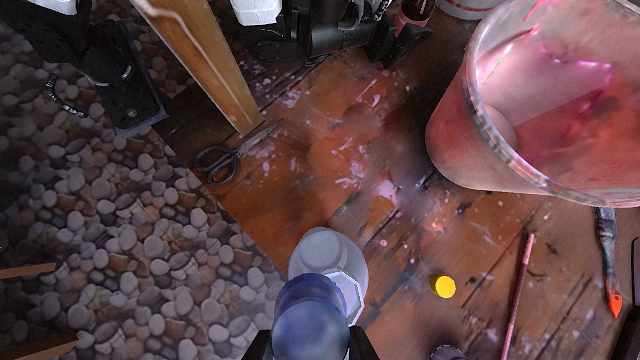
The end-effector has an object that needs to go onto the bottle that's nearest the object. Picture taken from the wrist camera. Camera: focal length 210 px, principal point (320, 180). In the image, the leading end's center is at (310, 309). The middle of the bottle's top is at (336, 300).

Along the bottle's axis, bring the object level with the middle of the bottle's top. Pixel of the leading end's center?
(310, 305)
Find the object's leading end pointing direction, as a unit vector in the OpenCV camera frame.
[-0.03, 0.04, 1.00]
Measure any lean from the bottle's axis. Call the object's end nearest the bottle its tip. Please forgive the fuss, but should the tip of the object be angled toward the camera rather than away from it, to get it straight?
No
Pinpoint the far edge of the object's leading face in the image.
(315, 345)
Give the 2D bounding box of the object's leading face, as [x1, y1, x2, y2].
[275, 273, 345, 345]
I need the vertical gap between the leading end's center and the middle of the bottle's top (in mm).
5
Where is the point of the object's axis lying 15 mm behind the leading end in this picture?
(310, 330)
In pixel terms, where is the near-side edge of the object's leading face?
(305, 273)
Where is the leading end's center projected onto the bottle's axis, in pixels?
(337, 304)
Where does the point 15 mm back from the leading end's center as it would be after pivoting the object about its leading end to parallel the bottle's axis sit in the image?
(310, 324)
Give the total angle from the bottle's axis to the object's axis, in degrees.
9
